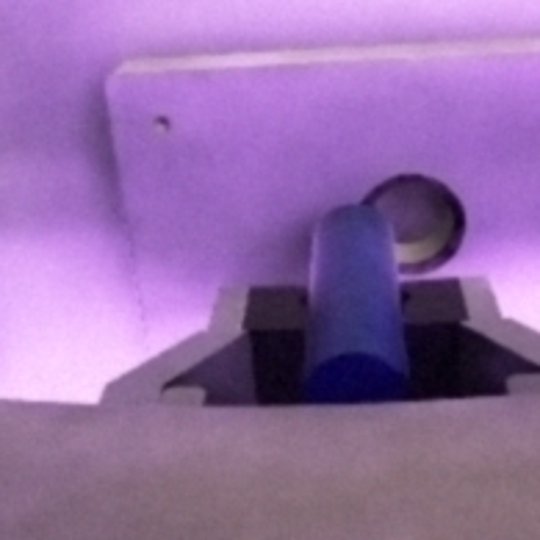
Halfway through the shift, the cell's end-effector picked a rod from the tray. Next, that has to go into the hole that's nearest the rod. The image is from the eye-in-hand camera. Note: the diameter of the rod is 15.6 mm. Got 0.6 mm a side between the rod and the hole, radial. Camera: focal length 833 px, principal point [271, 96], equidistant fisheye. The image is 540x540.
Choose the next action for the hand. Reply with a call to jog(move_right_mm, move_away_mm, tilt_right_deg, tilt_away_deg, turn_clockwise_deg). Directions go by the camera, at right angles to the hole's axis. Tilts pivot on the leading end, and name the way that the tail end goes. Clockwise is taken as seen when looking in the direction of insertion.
jog(11.0, -1.4, 0, 0, 0)

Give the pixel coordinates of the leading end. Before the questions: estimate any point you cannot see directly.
[353, 238]

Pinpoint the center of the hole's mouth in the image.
[409, 226]

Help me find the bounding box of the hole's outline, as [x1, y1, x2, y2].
[365, 185, 453, 264]

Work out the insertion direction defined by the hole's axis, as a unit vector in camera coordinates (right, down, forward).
[0.08, -0.31, 0.95]

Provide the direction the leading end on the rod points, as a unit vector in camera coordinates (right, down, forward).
[0.08, -0.31, 0.95]

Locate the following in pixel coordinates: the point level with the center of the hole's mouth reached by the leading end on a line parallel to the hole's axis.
[353, 237]
